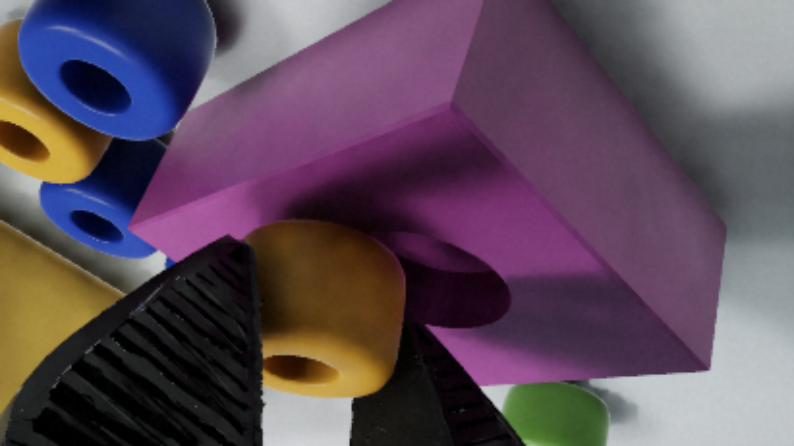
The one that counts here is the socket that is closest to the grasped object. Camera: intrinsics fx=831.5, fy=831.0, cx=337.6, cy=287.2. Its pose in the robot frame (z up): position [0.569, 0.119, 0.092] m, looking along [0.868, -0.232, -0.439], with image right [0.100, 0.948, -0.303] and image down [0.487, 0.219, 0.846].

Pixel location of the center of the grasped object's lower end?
(321, 259)

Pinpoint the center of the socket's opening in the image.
(421, 283)

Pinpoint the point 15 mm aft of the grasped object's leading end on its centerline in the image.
(305, 345)

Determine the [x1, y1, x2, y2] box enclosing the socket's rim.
[335, 231, 511, 328]

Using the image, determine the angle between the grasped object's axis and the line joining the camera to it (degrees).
63°

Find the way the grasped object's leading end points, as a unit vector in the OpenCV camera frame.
[0.15, -0.89, 0.43]

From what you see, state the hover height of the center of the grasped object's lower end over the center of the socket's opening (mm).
2.4 mm

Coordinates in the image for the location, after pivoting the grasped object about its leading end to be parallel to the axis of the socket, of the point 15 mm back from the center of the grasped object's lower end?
(290, 341)

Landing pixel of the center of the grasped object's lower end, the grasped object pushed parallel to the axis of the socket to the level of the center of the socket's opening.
(326, 246)

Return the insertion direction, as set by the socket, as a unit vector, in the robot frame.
[0.00, 0.00, -1.00]

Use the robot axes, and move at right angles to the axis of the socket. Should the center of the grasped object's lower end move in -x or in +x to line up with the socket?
+x

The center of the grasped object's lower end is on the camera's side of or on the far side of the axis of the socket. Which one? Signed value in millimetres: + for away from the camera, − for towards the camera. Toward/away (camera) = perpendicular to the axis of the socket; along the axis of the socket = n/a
-1.6

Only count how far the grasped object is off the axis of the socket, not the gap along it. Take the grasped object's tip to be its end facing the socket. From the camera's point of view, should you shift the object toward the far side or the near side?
The far side

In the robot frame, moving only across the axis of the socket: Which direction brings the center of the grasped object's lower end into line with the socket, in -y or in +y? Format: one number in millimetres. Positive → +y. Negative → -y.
15.6

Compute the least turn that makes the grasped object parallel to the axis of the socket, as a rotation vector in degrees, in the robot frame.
[9, -2, 0]

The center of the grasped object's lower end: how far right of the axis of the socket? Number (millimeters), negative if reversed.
-16.3

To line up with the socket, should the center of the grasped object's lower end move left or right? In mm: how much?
Right, 16.3 mm

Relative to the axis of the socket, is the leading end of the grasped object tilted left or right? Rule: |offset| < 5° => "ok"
Left

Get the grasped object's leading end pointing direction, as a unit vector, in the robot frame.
[-0.04, -0.15, -0.99]

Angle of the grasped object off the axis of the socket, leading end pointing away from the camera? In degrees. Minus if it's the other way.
0
